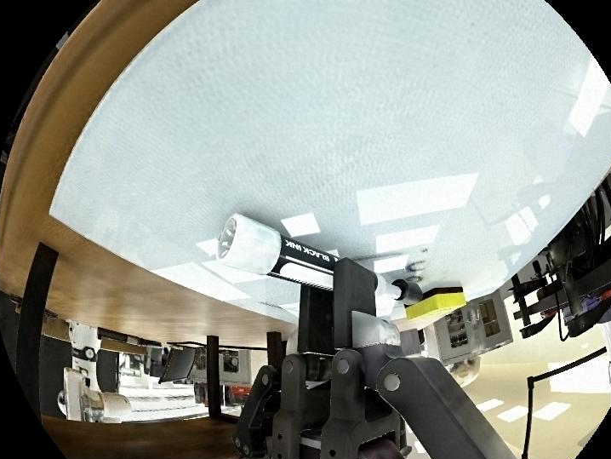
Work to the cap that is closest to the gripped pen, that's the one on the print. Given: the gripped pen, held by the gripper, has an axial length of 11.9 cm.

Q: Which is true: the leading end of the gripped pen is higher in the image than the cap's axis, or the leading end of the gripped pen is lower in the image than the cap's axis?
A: lower
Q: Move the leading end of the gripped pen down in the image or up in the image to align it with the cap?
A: up
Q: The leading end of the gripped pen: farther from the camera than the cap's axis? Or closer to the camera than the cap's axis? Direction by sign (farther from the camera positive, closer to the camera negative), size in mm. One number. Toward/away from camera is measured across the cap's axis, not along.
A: 0.2
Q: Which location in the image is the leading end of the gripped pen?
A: (395, 292)
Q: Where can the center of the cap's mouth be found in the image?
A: (398, 289)
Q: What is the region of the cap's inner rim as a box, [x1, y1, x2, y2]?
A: [392, 282, 405, 296]
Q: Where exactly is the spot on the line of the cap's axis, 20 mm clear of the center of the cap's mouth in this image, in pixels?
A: (385, 285)
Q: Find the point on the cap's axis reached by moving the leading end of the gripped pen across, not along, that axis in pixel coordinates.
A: (397, 289)
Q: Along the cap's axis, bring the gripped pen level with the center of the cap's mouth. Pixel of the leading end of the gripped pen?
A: (397, 293)
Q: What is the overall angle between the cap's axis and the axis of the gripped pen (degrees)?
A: 1°
